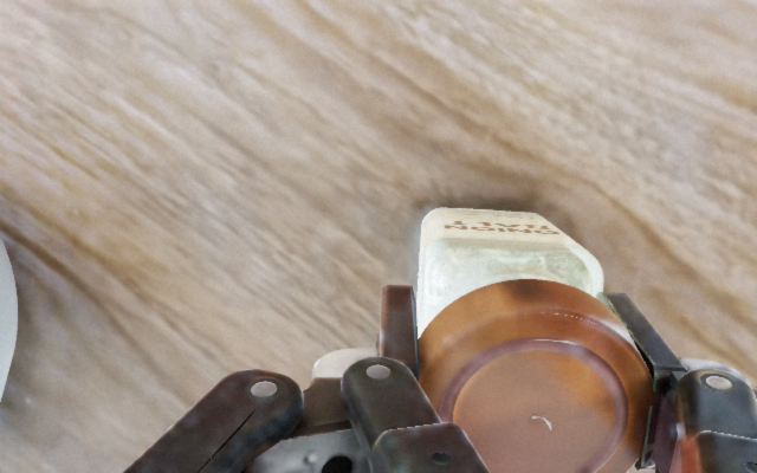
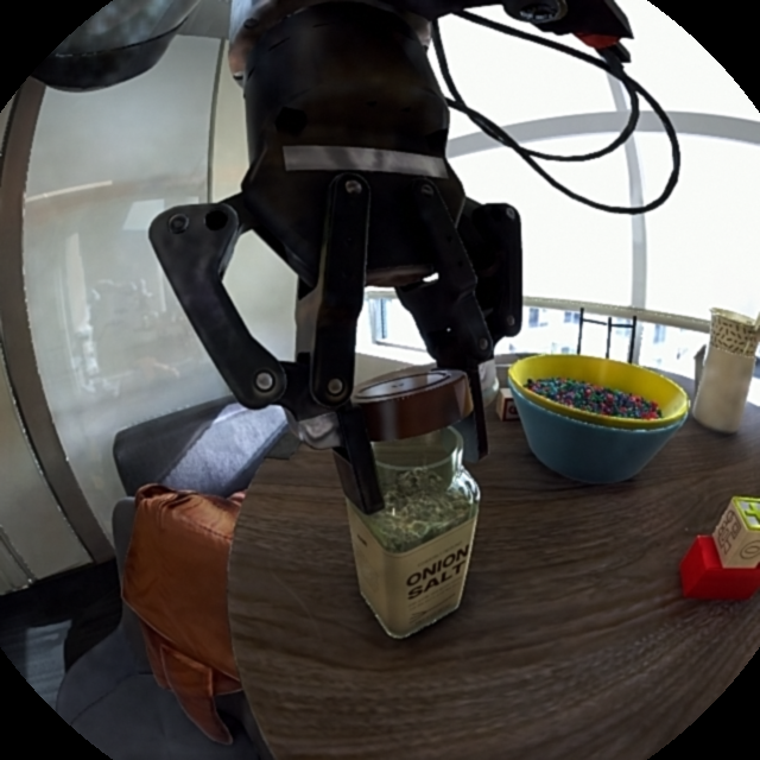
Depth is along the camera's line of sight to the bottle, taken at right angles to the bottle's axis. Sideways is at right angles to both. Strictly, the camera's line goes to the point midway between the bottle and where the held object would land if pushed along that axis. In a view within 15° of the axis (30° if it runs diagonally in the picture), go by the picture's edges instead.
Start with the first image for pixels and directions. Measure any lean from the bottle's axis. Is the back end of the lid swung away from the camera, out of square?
Yes
